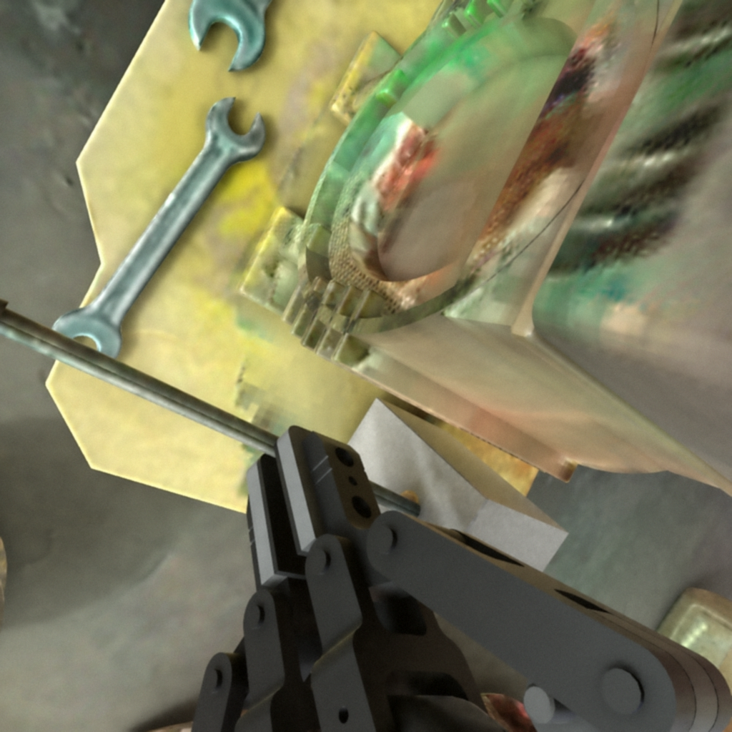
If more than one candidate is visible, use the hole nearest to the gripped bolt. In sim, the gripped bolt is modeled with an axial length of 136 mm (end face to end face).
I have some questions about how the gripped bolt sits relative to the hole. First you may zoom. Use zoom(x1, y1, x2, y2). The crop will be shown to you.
zoom(350, 460, 450, 560)
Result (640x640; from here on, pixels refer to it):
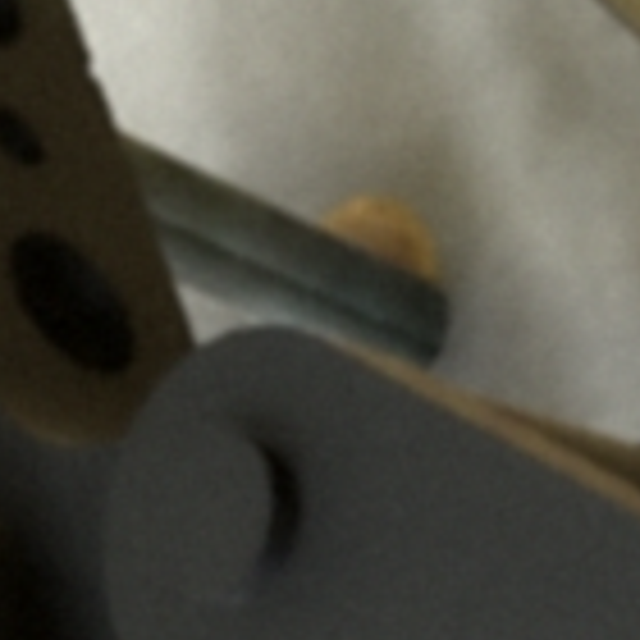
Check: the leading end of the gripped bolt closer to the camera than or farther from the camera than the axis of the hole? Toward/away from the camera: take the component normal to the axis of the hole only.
closer
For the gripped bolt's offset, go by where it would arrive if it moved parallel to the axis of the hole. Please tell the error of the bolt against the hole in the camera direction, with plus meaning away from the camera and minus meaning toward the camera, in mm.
-4.8 mm
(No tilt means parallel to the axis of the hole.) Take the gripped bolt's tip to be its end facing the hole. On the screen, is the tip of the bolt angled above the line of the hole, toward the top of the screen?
No
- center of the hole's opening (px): [355, 309]
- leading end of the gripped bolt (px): [410, 330]
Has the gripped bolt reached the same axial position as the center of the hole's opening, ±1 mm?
yes
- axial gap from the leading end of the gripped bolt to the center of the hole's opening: 0.2 mm
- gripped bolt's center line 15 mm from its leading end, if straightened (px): [207, 256]
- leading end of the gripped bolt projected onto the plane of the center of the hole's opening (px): [413, 331]
